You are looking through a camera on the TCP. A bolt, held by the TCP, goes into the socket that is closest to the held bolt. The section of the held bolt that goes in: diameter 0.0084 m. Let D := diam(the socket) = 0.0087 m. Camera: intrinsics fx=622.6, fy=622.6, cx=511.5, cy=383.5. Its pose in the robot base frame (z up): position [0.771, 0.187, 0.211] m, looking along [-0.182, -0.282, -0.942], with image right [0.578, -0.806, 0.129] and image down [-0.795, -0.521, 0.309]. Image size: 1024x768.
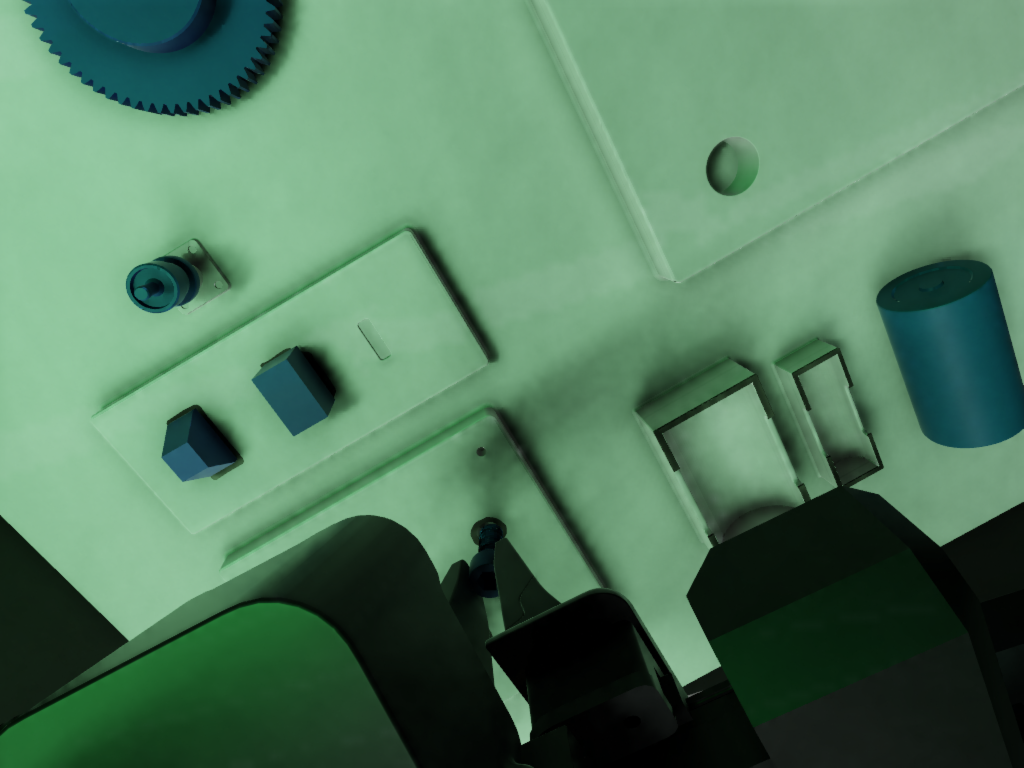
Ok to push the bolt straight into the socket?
Not yet. Tilt the bolt's back end 6° to the right, pivoting on its leading end. Move the bolt 0.8 mm to the left and 2.4 mm further from the camera. Then guide it straight in.

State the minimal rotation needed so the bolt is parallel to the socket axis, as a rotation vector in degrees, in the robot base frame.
[5, 3, 0]

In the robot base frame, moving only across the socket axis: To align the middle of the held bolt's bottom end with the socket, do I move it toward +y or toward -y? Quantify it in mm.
-y, 1.0 mm

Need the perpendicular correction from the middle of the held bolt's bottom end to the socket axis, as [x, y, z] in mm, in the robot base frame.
[-2.3, -1.0, 0.0]

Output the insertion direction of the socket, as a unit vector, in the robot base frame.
[0.00, 0.00, -1.00]

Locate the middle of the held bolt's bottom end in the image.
(491, 533)

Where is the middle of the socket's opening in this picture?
(488, 532)

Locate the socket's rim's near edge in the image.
(486, 522)

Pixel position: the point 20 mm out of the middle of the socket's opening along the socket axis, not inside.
(494, 565)

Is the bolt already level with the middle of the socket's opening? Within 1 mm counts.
no

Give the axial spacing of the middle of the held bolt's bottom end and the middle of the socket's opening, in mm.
4.4 mm

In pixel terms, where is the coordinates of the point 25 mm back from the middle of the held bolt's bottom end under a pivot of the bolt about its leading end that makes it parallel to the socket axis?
(499, 575)

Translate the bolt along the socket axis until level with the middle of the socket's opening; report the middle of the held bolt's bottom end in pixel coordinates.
(490, 526)
